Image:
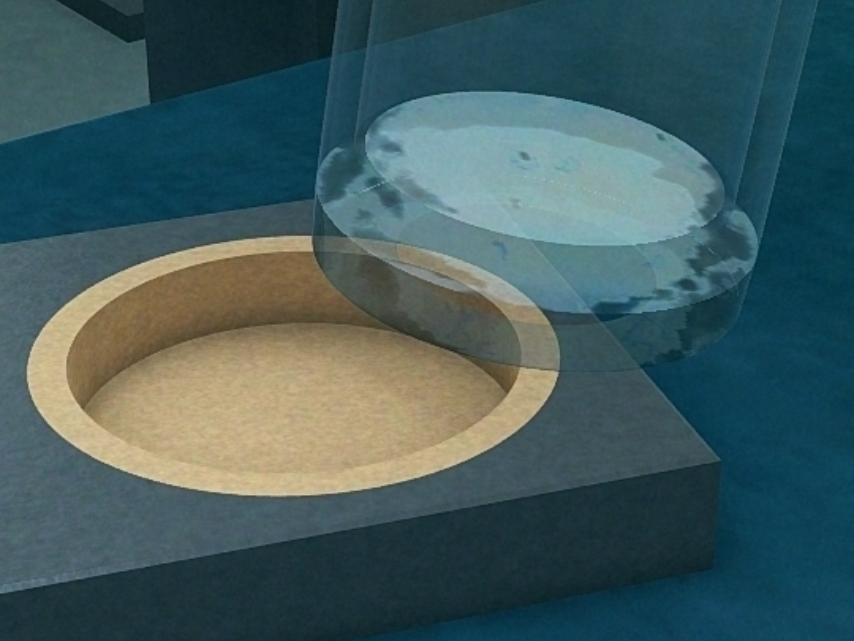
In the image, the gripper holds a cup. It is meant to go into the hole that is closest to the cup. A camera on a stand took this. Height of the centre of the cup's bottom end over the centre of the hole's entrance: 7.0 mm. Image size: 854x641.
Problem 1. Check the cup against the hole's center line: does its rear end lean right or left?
Right
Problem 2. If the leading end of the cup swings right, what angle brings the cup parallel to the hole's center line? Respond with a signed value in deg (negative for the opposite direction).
8
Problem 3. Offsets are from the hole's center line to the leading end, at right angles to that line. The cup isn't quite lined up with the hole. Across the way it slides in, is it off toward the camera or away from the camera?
away
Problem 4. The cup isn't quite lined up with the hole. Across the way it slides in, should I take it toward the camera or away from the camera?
toward
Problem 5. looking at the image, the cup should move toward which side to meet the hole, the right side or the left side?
the left side
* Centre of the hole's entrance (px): (293, 352)
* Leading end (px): (526, 265)
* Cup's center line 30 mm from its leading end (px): (558, 83)
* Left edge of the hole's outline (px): (67, 353)
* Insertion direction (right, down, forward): [0.02, 0.87, 0.49]
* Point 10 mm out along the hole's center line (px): (291, 292)
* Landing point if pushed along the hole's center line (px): (525, 306)
